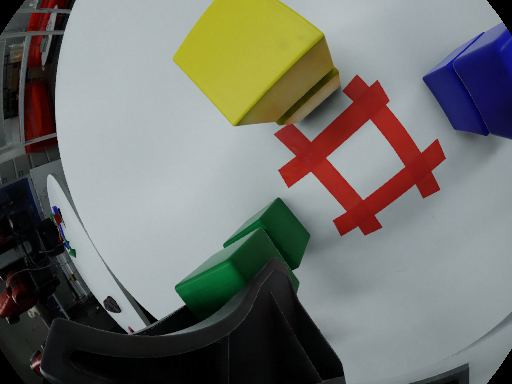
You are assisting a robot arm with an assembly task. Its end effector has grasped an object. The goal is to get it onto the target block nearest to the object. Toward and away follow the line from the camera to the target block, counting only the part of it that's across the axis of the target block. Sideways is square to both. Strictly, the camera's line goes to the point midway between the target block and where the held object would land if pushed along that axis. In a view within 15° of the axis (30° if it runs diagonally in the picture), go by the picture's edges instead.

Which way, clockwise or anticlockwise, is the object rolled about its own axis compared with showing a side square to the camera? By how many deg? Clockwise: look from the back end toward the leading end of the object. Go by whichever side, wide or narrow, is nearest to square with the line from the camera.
Clockwise, 24°
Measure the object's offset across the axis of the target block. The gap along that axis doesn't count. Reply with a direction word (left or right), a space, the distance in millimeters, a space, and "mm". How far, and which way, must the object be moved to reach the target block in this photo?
left 3 mm
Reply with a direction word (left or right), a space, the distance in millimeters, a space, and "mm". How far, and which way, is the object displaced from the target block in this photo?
right 3 mm
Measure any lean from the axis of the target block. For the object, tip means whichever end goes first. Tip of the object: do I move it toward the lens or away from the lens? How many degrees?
Toward the lens, 12°
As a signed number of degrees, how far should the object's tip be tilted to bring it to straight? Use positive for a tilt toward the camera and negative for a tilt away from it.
+12°
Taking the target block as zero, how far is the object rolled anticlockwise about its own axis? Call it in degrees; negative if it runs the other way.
-4
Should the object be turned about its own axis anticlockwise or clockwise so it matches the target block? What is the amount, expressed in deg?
Anticlockwise, 4°
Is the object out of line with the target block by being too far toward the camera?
Yes
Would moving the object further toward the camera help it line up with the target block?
No
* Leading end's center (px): (254, 269)
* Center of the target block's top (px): (257, 257)
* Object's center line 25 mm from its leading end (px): (240, 287)
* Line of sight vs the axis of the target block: 45°
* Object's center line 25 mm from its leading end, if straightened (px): (238, 292)
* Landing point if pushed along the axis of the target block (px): (263, 255)
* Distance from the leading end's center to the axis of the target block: 0.6 cm
